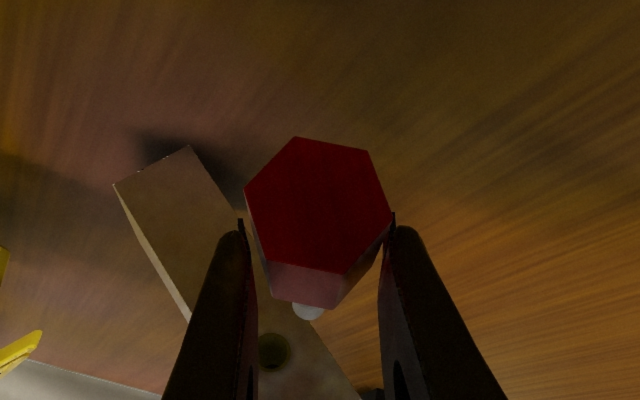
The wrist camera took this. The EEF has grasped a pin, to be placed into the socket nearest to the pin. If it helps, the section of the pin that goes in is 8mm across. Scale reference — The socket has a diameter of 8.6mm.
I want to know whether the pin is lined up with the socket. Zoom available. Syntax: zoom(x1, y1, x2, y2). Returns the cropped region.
zoom(240, 220, 420, 400)
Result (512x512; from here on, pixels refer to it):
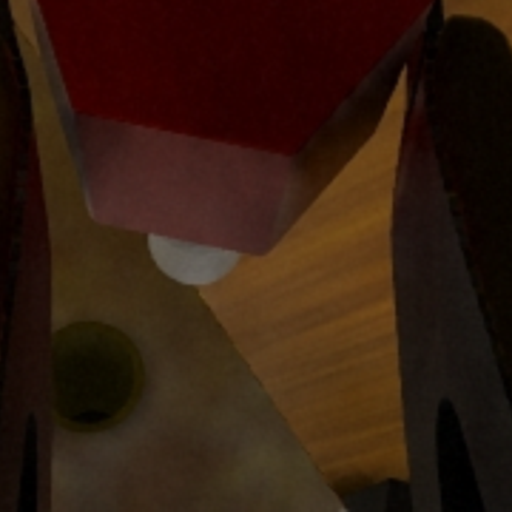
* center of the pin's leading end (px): [195, 240]
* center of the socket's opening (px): [87, 376]
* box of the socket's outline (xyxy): [41, 330, 134, 423]
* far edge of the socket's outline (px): [89, 330]
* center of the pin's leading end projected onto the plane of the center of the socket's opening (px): [188, 314]
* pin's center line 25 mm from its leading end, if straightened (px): [206, 130]

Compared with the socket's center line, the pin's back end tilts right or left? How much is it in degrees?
0.8 degrees left

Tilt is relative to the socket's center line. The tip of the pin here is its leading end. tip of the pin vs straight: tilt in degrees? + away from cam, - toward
+8.5°

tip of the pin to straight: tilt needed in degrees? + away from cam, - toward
-8.5°

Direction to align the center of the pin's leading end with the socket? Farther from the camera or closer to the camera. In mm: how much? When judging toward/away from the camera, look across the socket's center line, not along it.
6 mm closer

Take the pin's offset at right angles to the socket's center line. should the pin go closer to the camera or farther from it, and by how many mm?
closer to the camera, 6 mm
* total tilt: 8.6 degrees
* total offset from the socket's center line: 11 mm
